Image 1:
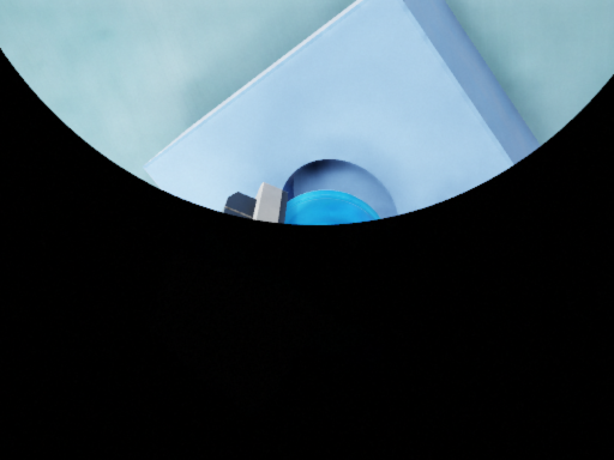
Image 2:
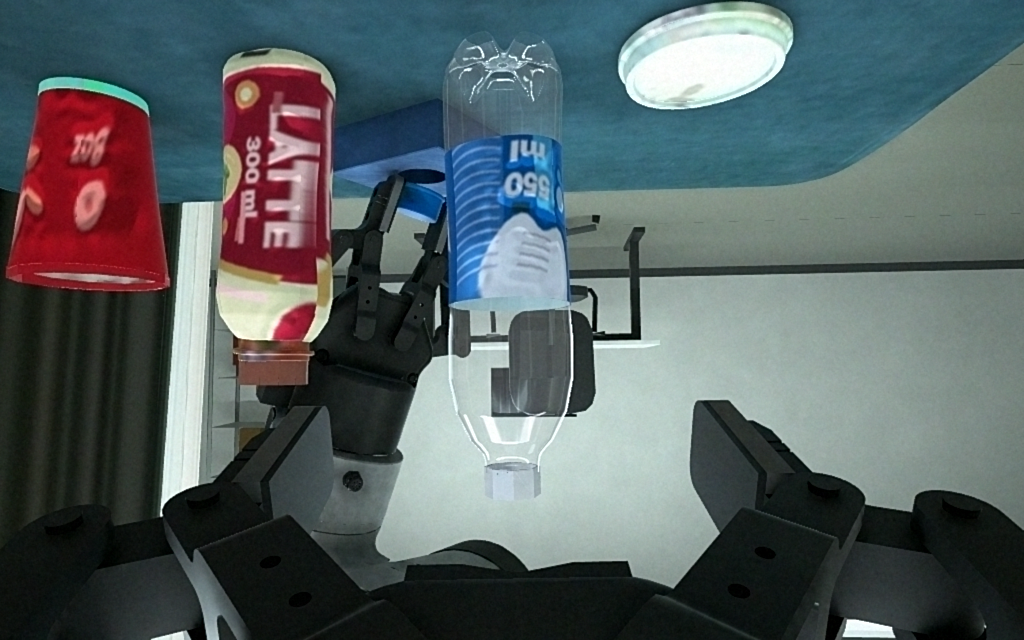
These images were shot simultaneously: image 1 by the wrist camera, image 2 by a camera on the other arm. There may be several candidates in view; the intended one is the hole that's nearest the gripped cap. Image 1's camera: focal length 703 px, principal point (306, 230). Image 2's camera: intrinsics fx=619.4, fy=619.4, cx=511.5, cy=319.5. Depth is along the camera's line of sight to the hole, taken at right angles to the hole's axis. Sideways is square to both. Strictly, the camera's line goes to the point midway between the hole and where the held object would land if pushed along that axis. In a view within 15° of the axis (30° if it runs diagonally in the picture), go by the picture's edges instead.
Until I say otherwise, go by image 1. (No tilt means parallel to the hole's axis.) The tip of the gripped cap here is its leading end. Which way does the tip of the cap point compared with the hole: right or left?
Left

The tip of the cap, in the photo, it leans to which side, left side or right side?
left
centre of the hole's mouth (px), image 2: (422, 176)
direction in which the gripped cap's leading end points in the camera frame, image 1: [0.02, -0.48, 0.88]
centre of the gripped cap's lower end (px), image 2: (422, 190)
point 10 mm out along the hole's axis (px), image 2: (422, 191)
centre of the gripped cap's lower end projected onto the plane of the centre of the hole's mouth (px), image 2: (422, 175)

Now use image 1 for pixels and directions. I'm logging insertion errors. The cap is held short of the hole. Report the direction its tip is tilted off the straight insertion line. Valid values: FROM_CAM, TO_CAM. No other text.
FROM_CAM

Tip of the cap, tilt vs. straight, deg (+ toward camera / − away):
-11°
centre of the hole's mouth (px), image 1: (337, 215)
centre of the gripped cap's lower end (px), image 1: (326, 244)
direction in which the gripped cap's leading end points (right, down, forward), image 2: [0.30, -0.95, 0.06]
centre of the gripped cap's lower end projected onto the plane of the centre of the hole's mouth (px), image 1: (337, 225)

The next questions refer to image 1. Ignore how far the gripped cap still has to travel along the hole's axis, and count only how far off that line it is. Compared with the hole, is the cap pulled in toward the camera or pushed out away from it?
Pushed out

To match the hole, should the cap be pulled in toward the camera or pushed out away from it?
Pulled in

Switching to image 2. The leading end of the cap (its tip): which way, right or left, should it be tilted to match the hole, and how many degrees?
Left, 18°
